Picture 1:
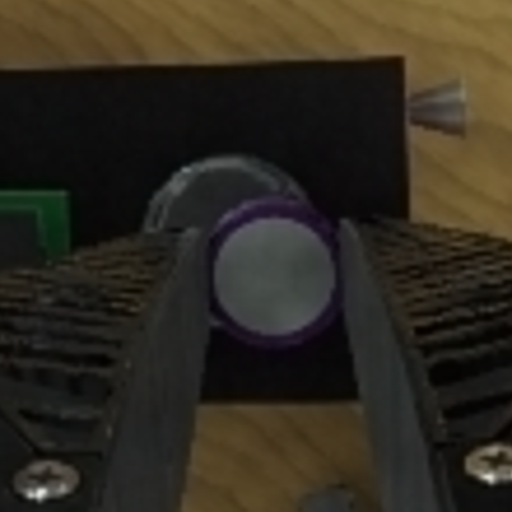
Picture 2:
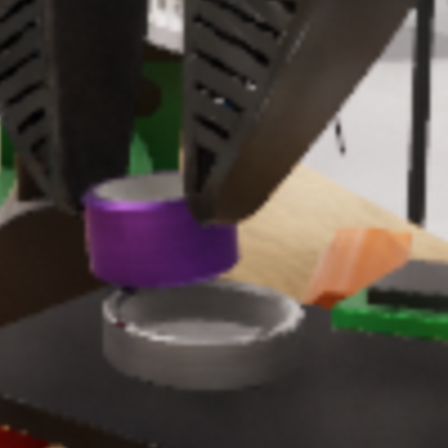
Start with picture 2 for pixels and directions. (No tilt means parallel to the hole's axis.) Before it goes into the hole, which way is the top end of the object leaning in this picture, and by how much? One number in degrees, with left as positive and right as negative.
7°

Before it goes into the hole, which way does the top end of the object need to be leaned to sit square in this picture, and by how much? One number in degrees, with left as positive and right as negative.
-7°

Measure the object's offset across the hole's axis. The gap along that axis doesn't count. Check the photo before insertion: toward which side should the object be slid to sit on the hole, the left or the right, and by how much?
The right, 4.4 mm

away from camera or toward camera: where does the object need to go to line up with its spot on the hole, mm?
toward camera, 5.4 mm

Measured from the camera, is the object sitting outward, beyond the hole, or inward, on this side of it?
Outward
